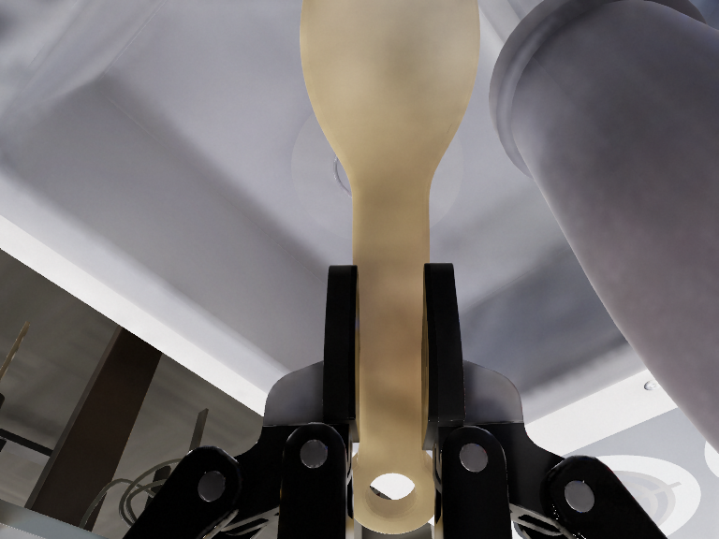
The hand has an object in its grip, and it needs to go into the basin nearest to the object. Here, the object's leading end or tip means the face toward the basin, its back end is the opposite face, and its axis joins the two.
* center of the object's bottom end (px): (388, 259)
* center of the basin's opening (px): (380, 240)
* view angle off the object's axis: 15°
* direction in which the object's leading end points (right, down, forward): [0.03, -0.28, 0.96]
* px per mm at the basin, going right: 2.8
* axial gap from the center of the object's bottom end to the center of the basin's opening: 46.8 mm
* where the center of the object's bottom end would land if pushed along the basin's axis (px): (382, 174)
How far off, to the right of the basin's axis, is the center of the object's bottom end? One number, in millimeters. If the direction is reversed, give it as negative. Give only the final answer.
+2.0
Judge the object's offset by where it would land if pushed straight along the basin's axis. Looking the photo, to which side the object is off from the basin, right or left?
Right
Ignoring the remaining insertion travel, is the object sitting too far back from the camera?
No.
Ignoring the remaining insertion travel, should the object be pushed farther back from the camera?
Yes.
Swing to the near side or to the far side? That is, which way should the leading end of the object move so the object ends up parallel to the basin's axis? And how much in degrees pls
21° to the near side
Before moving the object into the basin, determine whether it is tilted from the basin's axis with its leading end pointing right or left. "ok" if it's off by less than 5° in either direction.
ok
